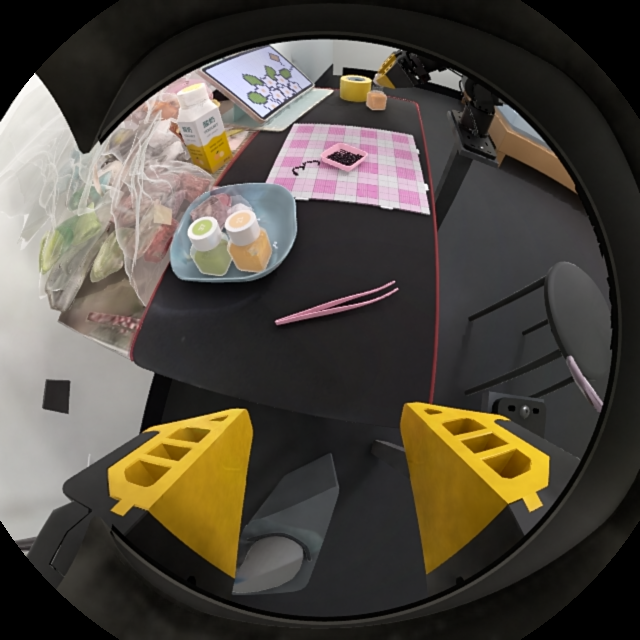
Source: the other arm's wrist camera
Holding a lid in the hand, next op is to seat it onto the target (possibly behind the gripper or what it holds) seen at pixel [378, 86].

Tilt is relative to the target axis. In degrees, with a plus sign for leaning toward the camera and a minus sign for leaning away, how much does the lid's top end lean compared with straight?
+8°
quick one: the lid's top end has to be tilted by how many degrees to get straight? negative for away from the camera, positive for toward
-8°
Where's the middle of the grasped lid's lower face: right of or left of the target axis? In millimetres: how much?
Right, 3.0 mm
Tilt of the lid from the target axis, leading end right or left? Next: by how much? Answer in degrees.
Left, 13 degrees
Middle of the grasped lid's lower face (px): (379, 83)
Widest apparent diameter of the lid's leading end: 14 px
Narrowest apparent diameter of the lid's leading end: 5 px
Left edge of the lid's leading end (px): (373, 81)
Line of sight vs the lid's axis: 68 degrees
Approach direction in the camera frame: [0.02, 0.37, 0.93]
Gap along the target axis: 6.5 mm
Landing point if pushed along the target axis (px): (379, 86)
